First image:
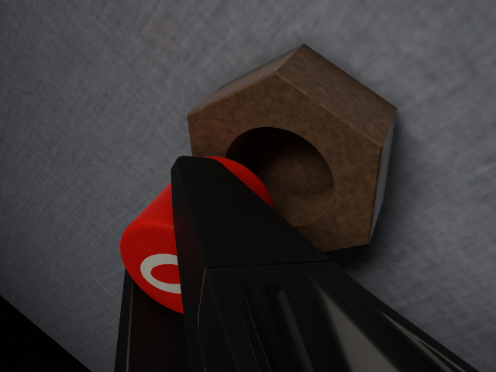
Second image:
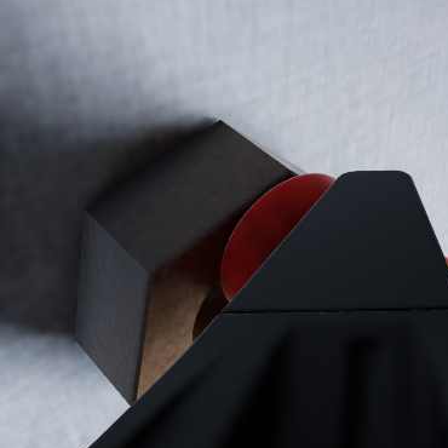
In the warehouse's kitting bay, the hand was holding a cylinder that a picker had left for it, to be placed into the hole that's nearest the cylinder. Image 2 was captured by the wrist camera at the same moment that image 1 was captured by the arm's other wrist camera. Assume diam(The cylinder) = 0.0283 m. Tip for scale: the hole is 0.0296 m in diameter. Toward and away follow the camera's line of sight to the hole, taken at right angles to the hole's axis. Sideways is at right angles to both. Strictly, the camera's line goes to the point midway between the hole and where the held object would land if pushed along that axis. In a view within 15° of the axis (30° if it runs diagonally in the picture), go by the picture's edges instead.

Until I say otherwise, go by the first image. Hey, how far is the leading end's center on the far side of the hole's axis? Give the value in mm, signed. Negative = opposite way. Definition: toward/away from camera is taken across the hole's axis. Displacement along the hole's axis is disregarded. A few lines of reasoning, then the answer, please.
The first image: leading end at (226, 200), hole at (276, 179)
The second image: leading end at (285, 241), hole at (260, 303)
Let g be the gap along the axis, d the offset away from the first image's camera, and s the offset to the right in the first image
s ≈ -7.5 mm
In the first image it looks 12.0 mm out along the axis: 0.63 g + 0.77 d + 0.04 s = 12.0
In the second image it looks -4.3 mm out along the axis: 0.83 g - 0.53 d - 0.14 s = -4.3
Solving: g = 2.5 mm, d = 14.0 mm
=> +14.0
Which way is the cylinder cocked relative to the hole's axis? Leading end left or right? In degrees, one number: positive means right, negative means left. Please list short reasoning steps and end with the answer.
Leading end at (226, 200)
20 mm back along its center line: (191, 247)
If it were straight, that would be at (190, 246)
The difference has a component of 0.8 px right
At about 4.2 px/mm, that's 0.8 / 4.2 = 0.2 mm
Its tail end leans asin(0.2 / 20) = 1° that way, so its leading end points left
=> -1
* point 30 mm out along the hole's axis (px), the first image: (225, 256)
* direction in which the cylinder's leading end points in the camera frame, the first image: [0.39, -0.54, 0.75]
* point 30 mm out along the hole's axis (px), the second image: (371, 403)
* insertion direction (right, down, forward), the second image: [-0.71, -0.51, 0.49]
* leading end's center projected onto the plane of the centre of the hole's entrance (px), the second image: (276, 234)
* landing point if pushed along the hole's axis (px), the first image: (230, 195)
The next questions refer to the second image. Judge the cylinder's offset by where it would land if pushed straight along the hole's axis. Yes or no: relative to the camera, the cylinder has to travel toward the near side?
No
